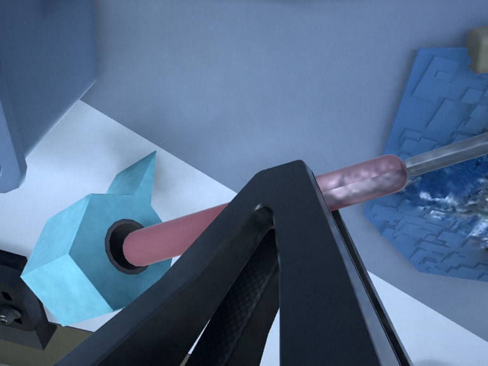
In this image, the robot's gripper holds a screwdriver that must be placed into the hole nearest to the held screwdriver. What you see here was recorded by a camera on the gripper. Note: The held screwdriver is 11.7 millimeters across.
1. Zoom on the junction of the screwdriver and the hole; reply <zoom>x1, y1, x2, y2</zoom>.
<zoom>70, 200, 200, 330</zoom>
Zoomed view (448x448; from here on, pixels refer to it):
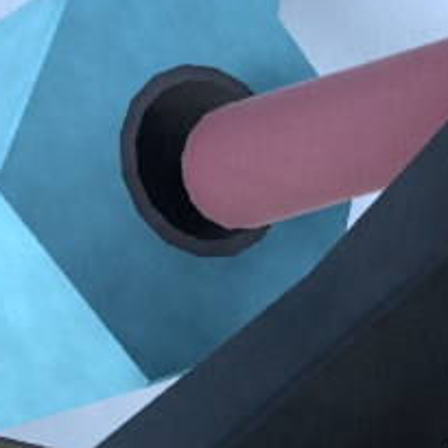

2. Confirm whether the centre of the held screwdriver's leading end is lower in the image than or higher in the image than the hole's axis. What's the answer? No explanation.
lower

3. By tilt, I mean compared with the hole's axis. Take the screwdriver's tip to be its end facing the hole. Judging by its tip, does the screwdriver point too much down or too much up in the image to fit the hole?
up

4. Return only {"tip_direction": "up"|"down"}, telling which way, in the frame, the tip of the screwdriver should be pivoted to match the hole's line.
{"tip_direction": "down"}

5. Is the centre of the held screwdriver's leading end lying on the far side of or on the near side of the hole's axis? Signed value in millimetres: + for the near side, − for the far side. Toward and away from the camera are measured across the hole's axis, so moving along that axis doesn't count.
+0.4
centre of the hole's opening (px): [208, 158]
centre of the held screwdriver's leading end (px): [220, 172]
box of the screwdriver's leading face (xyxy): [172, 116, 265, 229]
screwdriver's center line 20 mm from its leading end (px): [371, 125]
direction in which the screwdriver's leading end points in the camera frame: [-0.82, 0.30, 0.48]
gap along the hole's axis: 1.4 mm
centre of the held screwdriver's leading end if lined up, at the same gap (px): [217, 154]
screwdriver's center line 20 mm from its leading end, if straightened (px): [366, 110]
